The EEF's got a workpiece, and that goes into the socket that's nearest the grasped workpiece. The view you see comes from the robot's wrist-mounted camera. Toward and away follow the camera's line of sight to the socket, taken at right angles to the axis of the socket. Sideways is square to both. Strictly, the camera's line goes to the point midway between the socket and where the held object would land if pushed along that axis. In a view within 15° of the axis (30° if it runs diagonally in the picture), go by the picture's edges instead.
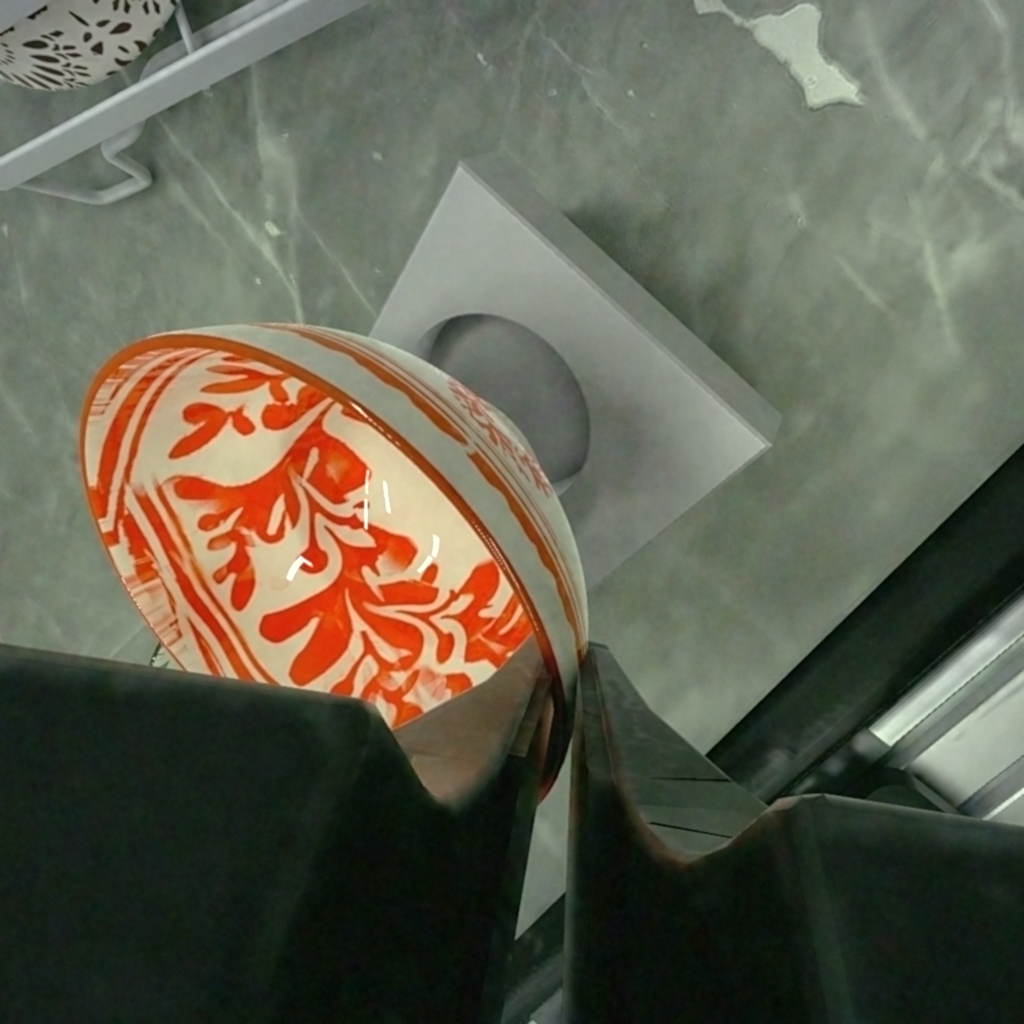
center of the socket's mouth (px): (491, 417)
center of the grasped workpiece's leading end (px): (464, 472)
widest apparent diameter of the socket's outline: 211 px
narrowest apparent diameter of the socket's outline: 168 px
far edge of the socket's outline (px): (436, 469)
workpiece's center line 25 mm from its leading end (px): (409, 521)
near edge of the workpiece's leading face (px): (517, 424)
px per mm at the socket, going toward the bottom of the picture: 3.9
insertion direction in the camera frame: [0.43, -0.50, 0.76]
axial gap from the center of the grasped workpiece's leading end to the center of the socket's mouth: 8 mm
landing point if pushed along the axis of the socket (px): (478, 458)
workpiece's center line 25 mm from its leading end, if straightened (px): (413, 521)
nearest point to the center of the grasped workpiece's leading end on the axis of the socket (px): (476, 430)

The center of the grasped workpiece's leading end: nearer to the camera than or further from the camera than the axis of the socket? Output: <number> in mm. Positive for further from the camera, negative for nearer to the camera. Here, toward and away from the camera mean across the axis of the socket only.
12

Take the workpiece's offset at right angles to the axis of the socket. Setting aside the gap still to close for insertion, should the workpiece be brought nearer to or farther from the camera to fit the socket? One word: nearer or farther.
nearer

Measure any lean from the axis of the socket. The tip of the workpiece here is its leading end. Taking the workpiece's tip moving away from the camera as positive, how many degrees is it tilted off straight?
-3°

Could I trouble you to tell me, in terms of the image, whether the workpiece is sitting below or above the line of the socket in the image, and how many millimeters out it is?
Below, 6 mm

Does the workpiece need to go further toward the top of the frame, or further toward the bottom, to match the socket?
Further toward the top
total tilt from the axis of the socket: 3°
